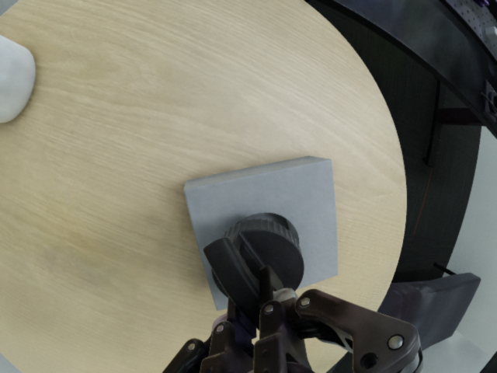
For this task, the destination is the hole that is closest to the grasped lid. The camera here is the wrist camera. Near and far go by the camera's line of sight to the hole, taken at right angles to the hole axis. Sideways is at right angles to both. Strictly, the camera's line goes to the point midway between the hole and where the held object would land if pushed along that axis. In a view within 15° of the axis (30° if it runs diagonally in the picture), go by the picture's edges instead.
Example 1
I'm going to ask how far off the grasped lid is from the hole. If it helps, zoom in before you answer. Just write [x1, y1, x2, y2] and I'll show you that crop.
[120, 150, 330, 360]
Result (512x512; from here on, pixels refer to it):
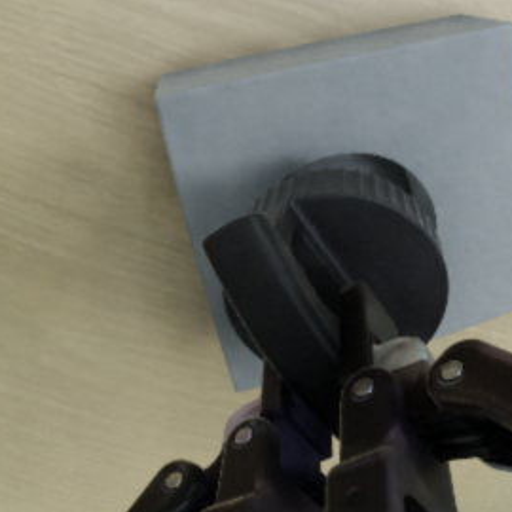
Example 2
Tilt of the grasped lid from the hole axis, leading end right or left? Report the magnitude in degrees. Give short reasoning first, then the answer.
Leading end at [335, 265]
50 mm back along its center line: [334, 358]
If it were straight, that would be at [382, 350]
The difference has a component of 44.8 px left
At about 3.94 px/mm, that's 44.8 / 3.94 = 11.4 mm
Its back end leans asin(11.4 / 50) = 13° that way, so its leading end points right
Answer: right, 13°
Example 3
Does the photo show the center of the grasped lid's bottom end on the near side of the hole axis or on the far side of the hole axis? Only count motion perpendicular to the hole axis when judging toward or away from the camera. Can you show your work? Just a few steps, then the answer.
Leading end at [335, 265], hole at [346, 244]
Gap along the axis ≈ 23.6 mm
Pushed straight in, it lands at [320, 235]
Its miss has a component of 20.7 px to the near side
Scale that way ≈ 2.4 px/mm
Offset = 20.7 / 2.4 = 8.6 mm
Answer: near side
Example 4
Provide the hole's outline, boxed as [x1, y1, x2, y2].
[250, 152, 436, 325]
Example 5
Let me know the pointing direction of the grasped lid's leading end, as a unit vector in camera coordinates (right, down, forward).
[0.04, -0.21, 0.98]
